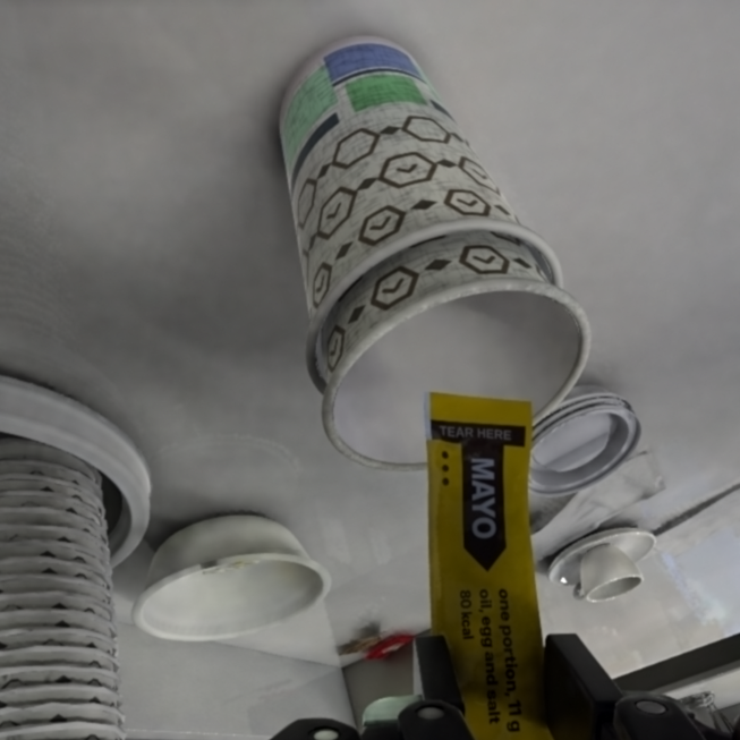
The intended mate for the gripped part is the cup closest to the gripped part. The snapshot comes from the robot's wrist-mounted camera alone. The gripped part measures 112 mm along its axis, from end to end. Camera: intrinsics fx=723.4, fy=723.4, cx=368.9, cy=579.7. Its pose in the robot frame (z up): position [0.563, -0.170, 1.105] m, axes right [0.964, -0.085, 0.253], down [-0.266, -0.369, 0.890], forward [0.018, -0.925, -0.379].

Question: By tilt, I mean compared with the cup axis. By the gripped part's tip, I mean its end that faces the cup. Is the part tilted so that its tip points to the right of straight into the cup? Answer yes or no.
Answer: yes
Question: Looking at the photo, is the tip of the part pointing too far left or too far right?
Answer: It's pointing too far right.
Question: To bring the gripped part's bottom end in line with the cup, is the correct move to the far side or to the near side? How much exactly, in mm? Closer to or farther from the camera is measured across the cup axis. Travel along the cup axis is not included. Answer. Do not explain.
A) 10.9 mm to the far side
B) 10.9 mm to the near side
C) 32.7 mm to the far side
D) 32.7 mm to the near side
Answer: C
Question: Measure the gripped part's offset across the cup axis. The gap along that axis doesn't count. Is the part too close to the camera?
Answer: Yes.
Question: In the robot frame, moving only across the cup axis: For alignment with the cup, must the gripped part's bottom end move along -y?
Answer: Yes
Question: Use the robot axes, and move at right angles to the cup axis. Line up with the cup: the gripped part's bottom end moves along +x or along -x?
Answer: +x
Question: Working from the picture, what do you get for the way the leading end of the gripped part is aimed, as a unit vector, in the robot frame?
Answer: [0.26, 0.05, -0.97]
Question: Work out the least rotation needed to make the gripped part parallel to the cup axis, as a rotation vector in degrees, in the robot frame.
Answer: [-3, 15, 0]
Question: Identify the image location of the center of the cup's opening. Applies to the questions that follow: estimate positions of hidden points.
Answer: (456, 392)
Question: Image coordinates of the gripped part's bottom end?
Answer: (477, 395)
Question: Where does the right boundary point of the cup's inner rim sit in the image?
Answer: (581, 338)
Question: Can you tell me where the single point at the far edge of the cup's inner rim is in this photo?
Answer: (480, 450)
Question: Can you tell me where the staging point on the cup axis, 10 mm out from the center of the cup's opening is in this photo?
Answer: (465, 416)
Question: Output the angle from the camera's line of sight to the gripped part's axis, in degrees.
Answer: 57
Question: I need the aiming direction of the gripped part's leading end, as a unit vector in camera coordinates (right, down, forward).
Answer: [0.00, -0.95, 0.32]
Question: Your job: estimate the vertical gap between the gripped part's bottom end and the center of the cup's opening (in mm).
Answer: 25.7
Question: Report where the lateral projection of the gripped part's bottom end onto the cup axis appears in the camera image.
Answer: (480, 457)
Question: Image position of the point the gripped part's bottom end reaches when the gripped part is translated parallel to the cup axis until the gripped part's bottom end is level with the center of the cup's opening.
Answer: (449, 324)
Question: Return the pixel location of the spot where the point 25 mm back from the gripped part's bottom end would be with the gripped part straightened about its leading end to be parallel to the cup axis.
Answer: (507, 472)
